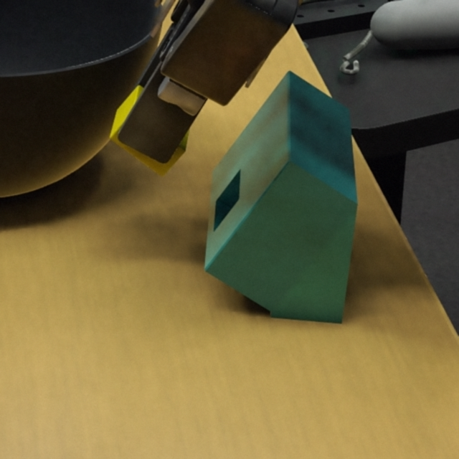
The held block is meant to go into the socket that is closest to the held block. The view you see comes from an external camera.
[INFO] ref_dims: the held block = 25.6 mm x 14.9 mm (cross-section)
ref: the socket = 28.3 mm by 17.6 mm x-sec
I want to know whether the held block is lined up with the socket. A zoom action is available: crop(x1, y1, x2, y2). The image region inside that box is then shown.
crop(90, 80, 280, 270)
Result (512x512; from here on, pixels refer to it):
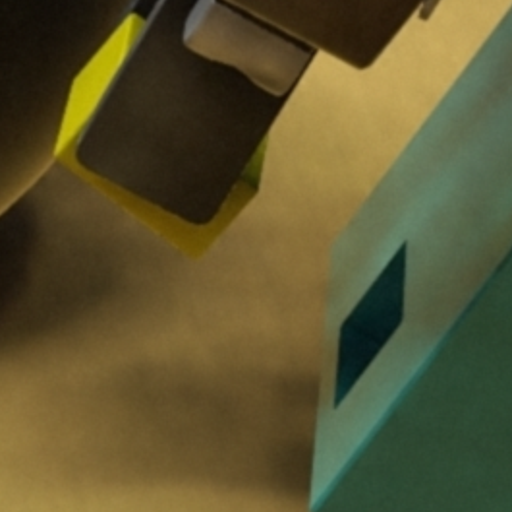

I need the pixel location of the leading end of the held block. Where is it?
(235, 188)

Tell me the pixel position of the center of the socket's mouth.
(370, 324)

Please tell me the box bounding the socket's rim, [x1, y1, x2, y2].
[333, 237, 406, 412]

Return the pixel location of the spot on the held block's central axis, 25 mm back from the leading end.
(98, 86)

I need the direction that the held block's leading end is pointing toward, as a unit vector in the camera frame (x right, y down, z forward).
[0.78, 0.57, 0.26]

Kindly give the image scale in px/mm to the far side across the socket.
1.5

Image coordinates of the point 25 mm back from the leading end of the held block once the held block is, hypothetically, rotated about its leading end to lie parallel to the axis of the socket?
(91, 96)

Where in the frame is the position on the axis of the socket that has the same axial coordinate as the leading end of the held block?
(217, 227)

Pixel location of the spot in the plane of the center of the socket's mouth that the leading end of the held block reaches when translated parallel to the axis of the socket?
(387, 283)

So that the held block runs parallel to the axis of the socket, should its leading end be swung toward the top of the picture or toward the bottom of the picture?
up

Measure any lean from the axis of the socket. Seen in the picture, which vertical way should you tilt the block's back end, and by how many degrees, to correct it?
Down, 4°

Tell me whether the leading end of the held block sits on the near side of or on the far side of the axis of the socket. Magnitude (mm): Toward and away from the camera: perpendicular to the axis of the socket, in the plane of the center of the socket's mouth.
far side, 4.7 mm

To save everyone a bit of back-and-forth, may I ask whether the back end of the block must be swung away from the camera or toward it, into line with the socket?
Away

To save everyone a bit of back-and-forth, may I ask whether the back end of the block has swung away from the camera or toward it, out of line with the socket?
Toward

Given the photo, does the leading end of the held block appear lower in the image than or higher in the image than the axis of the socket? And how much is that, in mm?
higher, 6.2 mm

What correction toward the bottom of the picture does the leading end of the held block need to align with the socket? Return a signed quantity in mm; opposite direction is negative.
6.2

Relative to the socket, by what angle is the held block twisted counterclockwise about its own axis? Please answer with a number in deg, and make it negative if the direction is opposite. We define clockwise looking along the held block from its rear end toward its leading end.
-3
